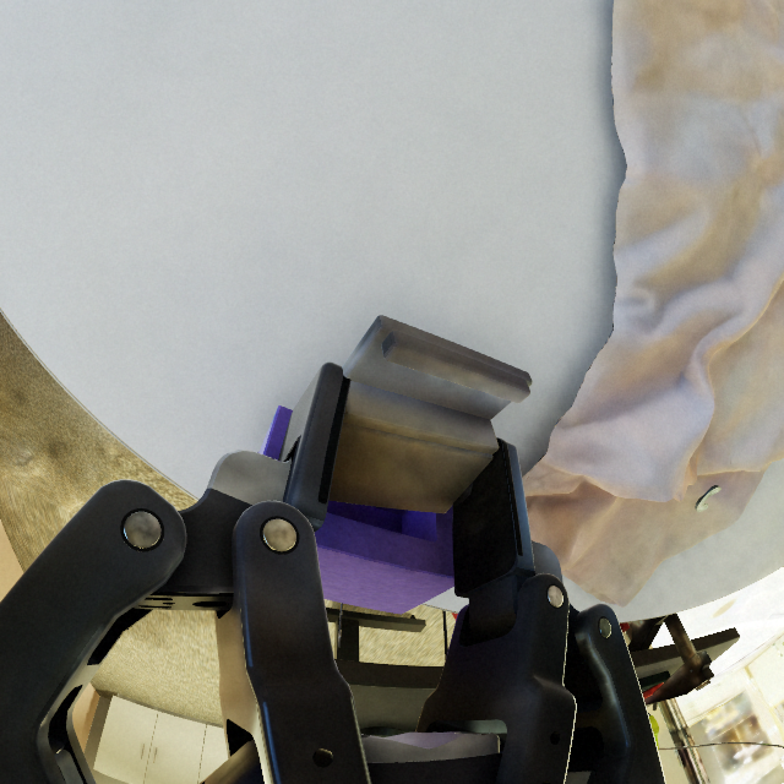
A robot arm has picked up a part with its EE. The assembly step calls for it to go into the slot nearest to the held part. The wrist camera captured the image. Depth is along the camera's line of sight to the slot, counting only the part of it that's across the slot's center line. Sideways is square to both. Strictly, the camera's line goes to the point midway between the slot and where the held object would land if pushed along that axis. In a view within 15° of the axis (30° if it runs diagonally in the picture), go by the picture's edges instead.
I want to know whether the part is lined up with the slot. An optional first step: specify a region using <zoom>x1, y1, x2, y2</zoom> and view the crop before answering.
<zoom>170, 320, 470, 620</zoom>
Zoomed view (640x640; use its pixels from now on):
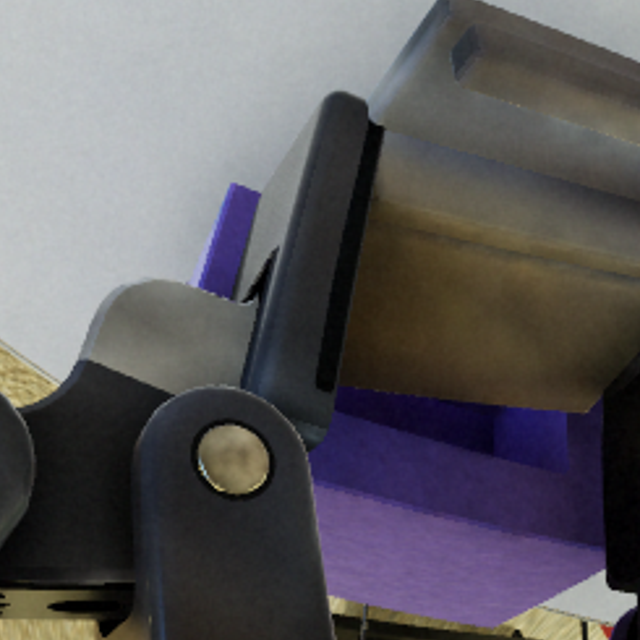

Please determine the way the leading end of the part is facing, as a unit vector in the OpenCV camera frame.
[-0.51, 0.59, 0.63]

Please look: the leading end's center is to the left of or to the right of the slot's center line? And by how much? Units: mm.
left, 2 mm

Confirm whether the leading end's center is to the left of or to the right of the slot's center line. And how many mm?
left, 2 mm

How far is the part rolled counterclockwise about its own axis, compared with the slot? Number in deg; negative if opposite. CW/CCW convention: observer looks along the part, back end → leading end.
12.4

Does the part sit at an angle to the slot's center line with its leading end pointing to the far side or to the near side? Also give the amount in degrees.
far side, 1.8 degrees

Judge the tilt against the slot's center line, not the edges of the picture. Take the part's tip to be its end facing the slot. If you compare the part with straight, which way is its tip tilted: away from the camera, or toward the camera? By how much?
Away from the camera, 1.8 degrees

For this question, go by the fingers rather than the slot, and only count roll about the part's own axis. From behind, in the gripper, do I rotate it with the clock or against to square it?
with

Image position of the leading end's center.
(435,331)

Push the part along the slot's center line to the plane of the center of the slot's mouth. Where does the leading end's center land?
(413,357)

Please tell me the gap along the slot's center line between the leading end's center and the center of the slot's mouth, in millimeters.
7 mm

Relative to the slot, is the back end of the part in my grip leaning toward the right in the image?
Yes

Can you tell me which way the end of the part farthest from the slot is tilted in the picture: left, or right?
Right

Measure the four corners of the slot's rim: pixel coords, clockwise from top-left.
(280,255), (563,353), (568,475), (250,383)

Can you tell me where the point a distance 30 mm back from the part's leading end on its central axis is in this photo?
(576,199)
